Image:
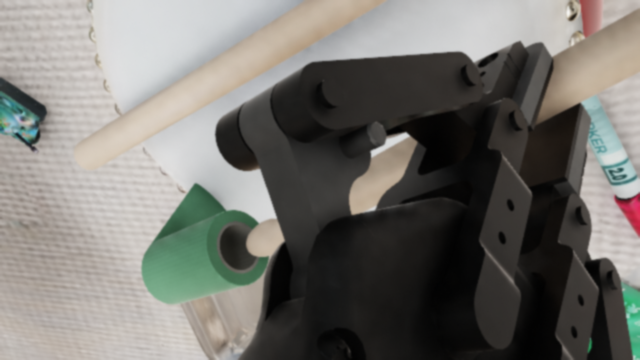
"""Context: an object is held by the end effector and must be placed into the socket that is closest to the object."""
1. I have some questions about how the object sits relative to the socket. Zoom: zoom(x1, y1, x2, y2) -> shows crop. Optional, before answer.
zoom(190, 180, 290, 280)
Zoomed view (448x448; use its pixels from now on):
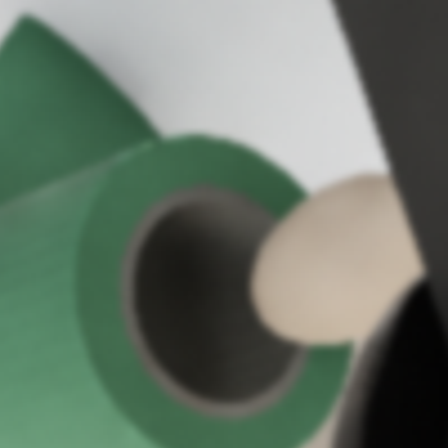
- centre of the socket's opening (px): [219, 300]
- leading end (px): [271, 304]
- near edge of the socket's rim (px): [138, 328]
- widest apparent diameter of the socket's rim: 208 px
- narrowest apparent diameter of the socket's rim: 165 px
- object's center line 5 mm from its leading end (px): [311, 282]
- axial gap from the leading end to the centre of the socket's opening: 4.3 mm
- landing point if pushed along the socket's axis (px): [242, 314]
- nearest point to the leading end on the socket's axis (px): [248, 290]

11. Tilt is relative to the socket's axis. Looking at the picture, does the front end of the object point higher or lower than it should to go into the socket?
lower

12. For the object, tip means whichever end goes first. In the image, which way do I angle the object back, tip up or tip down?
Tip up

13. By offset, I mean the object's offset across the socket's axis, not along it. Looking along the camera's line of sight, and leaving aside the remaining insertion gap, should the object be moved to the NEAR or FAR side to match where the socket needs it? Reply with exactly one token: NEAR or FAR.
NEAR

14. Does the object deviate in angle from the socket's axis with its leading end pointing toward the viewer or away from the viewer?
toward

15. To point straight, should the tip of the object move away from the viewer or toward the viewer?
away
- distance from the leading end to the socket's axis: 2.6 mm
